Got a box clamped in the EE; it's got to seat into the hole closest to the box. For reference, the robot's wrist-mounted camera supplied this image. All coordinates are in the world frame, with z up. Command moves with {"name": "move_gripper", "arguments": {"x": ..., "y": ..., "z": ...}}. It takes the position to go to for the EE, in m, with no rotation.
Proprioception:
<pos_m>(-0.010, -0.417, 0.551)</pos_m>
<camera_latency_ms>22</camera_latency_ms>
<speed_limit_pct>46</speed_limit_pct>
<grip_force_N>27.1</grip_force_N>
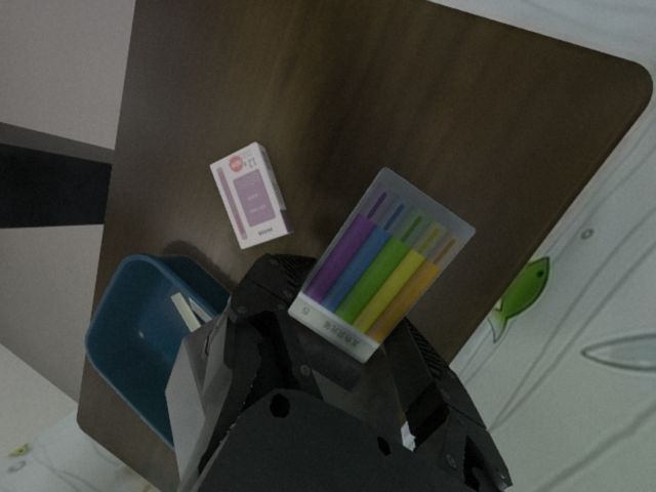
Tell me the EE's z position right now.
0.551
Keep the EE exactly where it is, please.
{"name": "move_gripper", "arguments": {"x": -0.010, "y": -0.417, "z": 0.551}}
